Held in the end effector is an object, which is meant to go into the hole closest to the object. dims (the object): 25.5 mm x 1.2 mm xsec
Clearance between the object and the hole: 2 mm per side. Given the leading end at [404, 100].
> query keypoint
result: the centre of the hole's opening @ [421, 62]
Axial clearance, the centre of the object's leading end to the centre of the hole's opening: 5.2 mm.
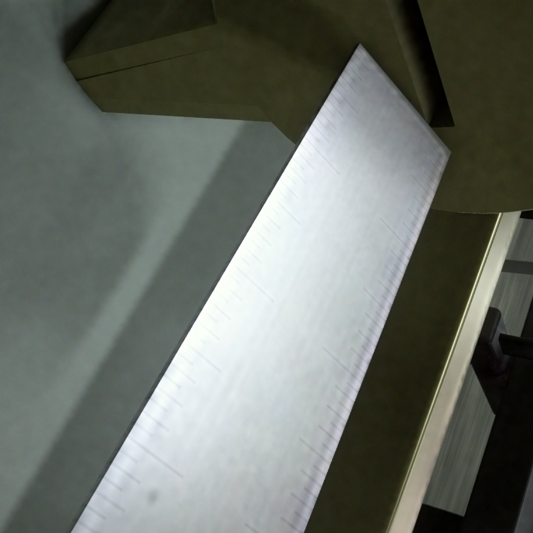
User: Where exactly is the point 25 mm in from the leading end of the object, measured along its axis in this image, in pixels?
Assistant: [359, 195]
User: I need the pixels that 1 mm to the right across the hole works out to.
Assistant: 6.0
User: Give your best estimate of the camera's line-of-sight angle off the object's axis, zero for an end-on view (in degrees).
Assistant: 37
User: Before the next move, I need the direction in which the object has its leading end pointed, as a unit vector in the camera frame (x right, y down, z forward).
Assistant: [0.40, -0.73, 0.55]
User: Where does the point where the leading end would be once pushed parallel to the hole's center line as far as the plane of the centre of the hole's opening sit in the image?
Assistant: [414, 79]
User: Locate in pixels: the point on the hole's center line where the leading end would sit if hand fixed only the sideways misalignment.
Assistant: [410, 84]
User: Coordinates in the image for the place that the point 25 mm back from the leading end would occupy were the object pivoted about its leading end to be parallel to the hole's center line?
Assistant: [352, 212]
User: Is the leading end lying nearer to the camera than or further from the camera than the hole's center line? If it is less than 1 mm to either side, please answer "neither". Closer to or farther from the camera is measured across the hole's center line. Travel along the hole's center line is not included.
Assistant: Further
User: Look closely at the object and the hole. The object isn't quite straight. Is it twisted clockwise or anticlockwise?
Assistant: anticlockwise
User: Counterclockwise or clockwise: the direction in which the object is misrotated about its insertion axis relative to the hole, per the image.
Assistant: counterclockwise
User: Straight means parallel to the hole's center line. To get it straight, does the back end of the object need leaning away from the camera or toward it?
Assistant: Away from the camera
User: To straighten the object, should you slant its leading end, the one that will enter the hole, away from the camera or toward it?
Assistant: toward
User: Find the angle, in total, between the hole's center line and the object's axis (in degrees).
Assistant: 10
